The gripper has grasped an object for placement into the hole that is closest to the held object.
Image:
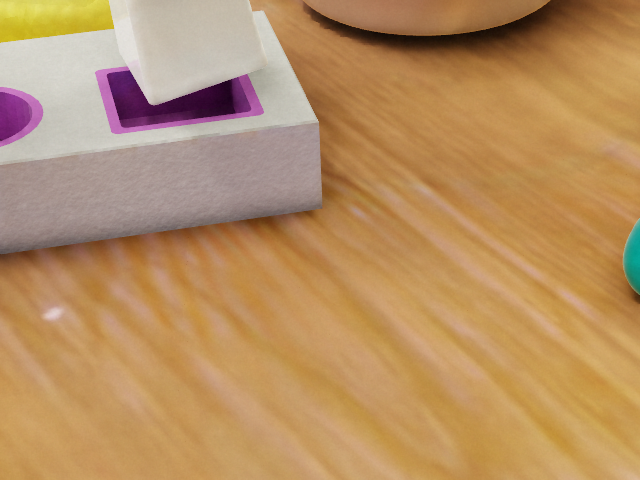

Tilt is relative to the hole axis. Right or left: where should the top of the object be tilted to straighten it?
right

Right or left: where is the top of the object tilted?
left

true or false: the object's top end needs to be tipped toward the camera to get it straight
false

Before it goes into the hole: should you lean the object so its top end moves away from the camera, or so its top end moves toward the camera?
away

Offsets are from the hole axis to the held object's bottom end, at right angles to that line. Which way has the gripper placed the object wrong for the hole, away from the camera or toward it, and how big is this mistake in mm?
Away from the camera, 4 mm.

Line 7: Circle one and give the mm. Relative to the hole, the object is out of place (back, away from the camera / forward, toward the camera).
Back, away from the camera, 4 mm

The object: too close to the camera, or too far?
Too far

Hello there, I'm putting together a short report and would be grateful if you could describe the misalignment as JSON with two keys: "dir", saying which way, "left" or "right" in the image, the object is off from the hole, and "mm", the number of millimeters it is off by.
{"dir": "right", "mm": 5}

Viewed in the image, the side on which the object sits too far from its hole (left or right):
Right

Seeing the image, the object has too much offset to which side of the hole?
The right

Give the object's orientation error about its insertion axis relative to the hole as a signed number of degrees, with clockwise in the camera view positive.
-7°
